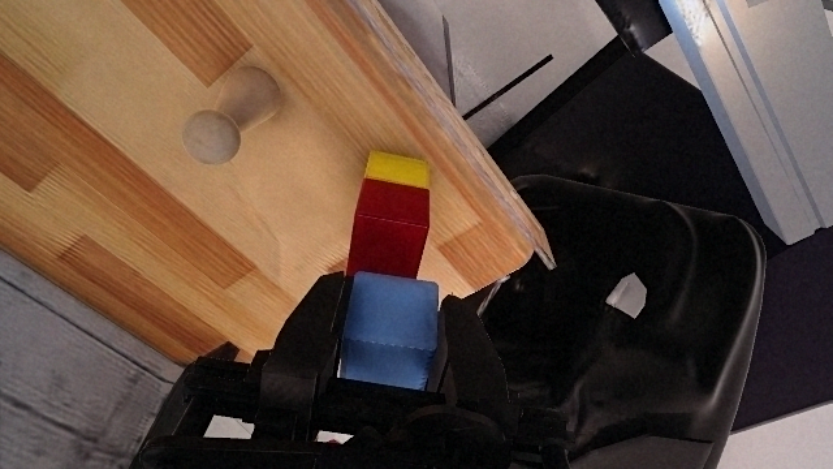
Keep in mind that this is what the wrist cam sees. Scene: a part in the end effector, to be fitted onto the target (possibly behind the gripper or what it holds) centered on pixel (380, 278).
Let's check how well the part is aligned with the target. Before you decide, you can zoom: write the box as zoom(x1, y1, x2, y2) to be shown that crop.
zoom(250, 100, 580, 430)
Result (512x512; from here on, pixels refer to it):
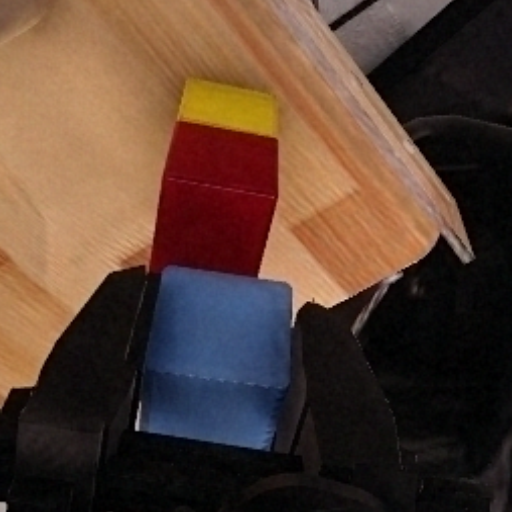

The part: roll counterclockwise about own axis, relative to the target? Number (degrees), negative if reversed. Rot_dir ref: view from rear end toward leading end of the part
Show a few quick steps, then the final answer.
Across its leading end, its midline runs from (160, 304) to (281, 321)
Matched to the target, that would run from (160, 303) to (281, 323)
So it's rolled about 2° counterclockwise
So: 2

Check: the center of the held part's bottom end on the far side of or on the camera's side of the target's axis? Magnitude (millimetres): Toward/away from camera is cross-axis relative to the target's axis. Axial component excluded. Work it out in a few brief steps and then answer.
Leading end at (221, 313), target at (202, 276)
Gap along the axis ≈ 22.0 mm
Pushed straight on, it lands at (226, 256)
Its miss has a component of 22.2 px towards the camera
Scale that way ≈ 2.9 px/mm
Offset = 22.2 / 2.9 = 7.7 mm
So: 7.7 mm to the camera's side

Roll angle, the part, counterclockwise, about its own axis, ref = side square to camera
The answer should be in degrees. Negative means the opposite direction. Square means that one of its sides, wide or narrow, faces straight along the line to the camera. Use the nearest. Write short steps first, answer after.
Across its leading end, its midline runs from (160, 304) to (281, 321)
Square to the camera, that would run from (160, 306) to (282, 320)
So it's rolled about 2° clockwise
So: -2

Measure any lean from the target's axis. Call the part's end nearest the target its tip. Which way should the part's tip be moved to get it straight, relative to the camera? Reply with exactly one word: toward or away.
away

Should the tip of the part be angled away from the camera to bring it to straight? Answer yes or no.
yes

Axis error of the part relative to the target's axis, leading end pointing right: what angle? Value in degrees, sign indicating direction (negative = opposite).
1

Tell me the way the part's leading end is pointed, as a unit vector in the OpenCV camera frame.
[0.05, -0.67, 0.74]

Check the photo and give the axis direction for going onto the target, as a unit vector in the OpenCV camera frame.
[0.02, -0.57, 0.82]

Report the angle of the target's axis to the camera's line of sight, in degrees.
40

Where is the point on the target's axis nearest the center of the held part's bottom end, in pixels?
(195, 333)

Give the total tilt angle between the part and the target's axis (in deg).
8
